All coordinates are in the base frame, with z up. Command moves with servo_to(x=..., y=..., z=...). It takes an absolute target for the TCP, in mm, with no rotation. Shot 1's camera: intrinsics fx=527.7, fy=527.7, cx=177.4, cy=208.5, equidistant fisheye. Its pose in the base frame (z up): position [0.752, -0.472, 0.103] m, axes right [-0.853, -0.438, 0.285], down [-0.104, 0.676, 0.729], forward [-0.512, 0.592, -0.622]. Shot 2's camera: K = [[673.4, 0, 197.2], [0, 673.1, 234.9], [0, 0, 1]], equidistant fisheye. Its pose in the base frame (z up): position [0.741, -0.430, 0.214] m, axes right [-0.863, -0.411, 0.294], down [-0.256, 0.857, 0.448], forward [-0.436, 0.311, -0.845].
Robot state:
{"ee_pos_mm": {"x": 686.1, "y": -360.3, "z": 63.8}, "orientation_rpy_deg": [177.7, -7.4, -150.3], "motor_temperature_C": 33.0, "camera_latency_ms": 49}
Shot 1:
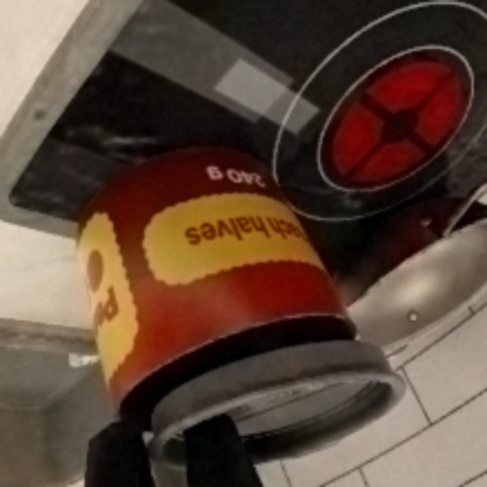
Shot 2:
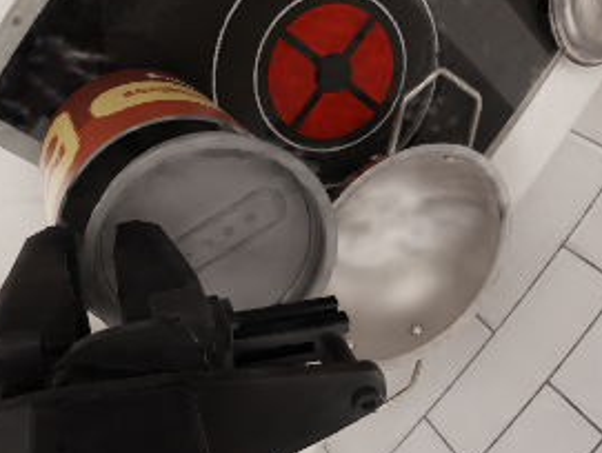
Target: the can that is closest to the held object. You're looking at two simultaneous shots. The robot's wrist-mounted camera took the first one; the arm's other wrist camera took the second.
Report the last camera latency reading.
49 ms
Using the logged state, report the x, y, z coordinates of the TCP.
{"x": 686.1, "y": -360.3, "z": 63.8}
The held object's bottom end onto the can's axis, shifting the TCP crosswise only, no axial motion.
servo_to(x=692.8, y=-358.5, z=63.8)
